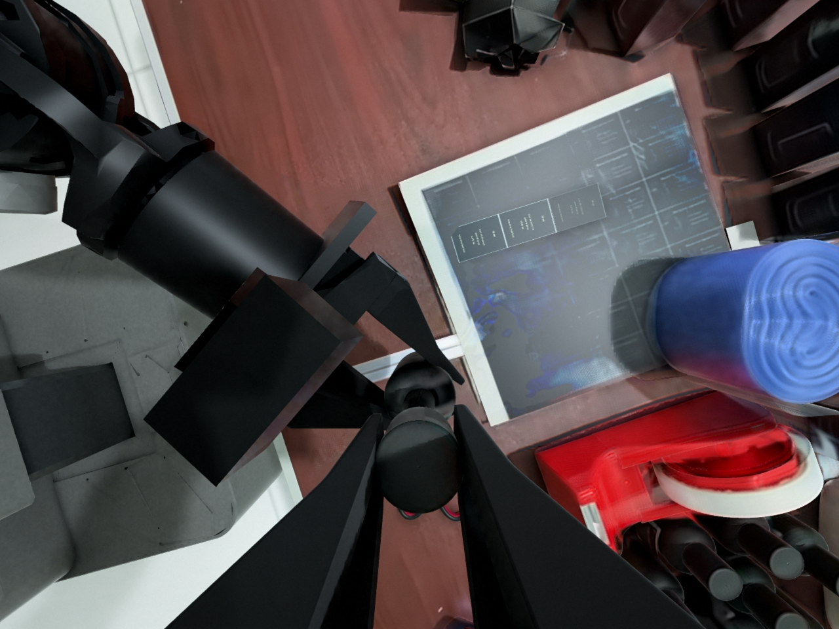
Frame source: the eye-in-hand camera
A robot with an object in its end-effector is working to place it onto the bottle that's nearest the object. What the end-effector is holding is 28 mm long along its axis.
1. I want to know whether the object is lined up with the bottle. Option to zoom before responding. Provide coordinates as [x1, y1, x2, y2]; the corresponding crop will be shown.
[330, 340, 490, 500]
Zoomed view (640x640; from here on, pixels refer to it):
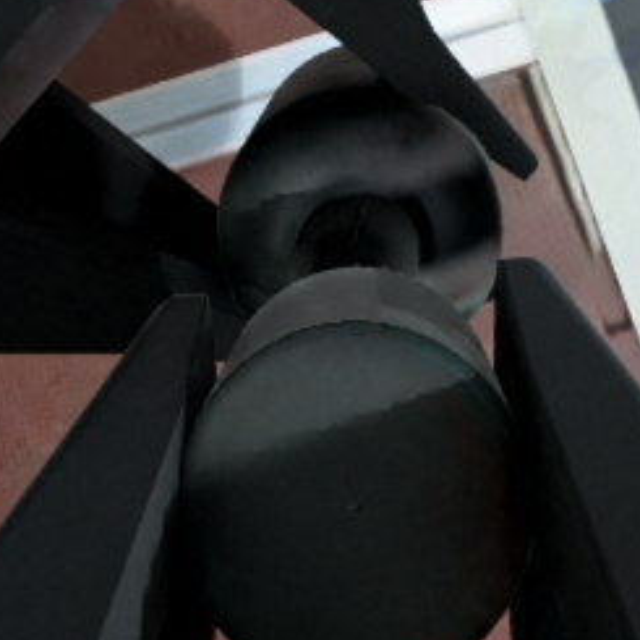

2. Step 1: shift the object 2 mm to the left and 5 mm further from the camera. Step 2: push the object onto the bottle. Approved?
Not yet. Swing the object's rear end 9° further from the camera, pivoting on its leading end. Then make that move, and slide it straight on.
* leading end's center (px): (358,407)
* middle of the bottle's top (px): (347,305)
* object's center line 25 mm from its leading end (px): (355,494)
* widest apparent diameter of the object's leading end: 287 px
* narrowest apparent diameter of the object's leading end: 275 px
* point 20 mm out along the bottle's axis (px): (335,370)
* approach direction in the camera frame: [0.05, -0.03, 1.00]
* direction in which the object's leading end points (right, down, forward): [0.01, 0.12, 0.99]
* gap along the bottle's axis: 42 mm
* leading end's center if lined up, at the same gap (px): (317,467)
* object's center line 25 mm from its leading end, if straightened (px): (338,557)
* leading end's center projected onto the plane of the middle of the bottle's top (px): (378,261)
